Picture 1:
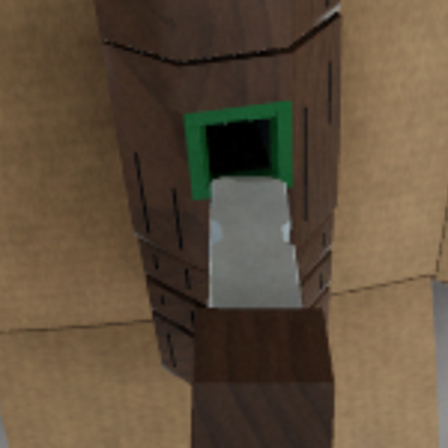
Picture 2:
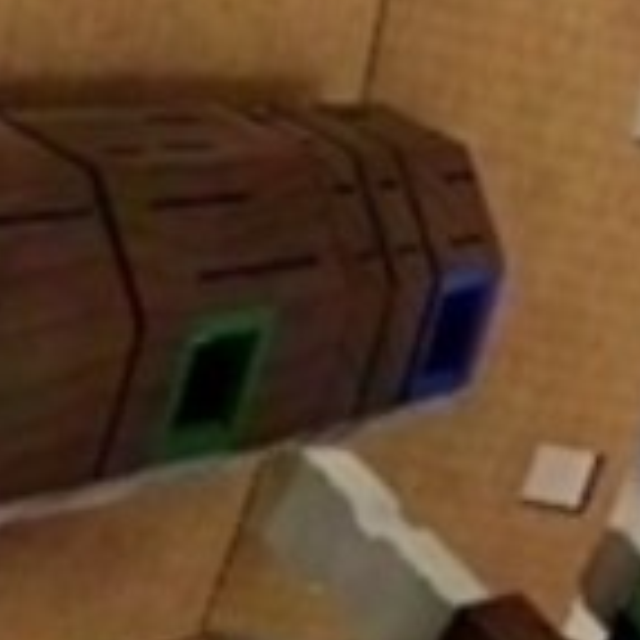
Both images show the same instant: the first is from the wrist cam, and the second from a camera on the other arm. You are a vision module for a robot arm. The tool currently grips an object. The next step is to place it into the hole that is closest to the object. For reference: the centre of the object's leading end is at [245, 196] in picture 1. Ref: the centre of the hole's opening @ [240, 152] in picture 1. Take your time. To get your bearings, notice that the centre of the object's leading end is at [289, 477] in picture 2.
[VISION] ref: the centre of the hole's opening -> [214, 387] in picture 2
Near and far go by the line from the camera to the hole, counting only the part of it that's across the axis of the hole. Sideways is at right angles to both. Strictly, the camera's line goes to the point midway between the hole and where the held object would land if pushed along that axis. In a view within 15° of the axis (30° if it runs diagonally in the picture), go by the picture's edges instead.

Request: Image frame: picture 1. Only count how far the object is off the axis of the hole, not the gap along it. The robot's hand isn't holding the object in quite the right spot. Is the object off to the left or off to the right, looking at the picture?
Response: It's off to the left.
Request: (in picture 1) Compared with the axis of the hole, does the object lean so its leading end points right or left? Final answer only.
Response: right
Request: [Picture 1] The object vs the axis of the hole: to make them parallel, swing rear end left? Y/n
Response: no
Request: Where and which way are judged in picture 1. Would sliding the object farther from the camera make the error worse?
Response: No
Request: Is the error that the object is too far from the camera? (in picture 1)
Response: No
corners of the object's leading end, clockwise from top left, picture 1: [217, 172], [277, 173], [272, 219], [215, 218]
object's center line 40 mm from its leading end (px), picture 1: [256, 387]
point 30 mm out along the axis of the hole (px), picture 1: [269, 252]
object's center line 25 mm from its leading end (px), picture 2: [411, 604]
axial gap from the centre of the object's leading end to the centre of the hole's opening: 20 mm
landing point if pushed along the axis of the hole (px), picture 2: [192, 405]
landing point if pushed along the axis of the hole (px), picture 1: [229, 136]
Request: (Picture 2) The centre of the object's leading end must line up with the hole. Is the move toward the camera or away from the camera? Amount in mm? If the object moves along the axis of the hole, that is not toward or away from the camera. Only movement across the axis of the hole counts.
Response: away, 3 mm
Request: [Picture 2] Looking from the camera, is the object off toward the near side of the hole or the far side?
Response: Near side
